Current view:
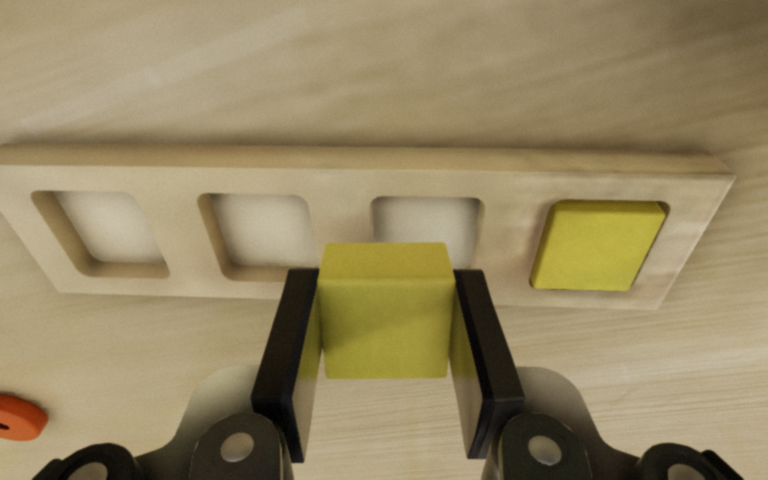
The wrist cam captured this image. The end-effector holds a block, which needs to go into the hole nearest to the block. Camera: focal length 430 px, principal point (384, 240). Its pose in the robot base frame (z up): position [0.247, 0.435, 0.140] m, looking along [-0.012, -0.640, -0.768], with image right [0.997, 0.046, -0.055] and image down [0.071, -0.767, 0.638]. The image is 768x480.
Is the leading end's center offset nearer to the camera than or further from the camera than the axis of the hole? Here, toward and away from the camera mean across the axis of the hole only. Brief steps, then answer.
Leading end at (385, 290), hole at (424, 245)
Gap along the axis ≈ 22.1 mm
Pushed straight in, it lands at (389, 237)
Its miss has a component of 6.9 px nearer to the camera
Scale that way ≈ 2.47 px/mm
Offset = 6.9 / 2.47 = 2.8 mm
Final answer: nearer

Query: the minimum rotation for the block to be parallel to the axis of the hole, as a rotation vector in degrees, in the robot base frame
[10, -3, 0]

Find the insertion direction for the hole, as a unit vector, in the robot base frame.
[0.00, 0.00, -1.00]

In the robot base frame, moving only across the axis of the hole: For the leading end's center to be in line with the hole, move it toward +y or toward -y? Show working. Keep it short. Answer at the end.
Move to the right ≈ 11.0 mm, along [1.00, 0.06, 0.00]
Move further from the camera ≈ 2.8 mm, along [0.06, -1.00, 0.00]
y: 11.0 × 0.06 + 2.8 × -1.0 = -2.1 mm
Final answer: -y

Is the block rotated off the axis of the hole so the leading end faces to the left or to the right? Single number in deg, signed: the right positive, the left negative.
-4

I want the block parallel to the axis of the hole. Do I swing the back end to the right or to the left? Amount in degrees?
4° left

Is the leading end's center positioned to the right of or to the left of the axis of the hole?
left

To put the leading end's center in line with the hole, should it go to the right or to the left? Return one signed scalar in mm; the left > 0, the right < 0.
-11.0

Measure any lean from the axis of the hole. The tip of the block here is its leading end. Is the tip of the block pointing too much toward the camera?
No

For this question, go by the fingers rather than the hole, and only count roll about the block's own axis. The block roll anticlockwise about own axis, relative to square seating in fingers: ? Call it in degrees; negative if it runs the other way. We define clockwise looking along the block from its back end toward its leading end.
1

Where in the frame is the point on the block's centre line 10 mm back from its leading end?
(385, 313)

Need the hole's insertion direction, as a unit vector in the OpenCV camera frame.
[0.05, -0.64, 0.77]

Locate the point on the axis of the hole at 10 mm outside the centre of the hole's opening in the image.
(425, 267)

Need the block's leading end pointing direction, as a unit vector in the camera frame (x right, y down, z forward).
[-0.01, -0.49, 0.87]

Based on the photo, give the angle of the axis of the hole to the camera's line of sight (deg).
40

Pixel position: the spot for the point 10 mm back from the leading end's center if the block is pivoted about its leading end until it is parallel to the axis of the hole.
(383, 318)
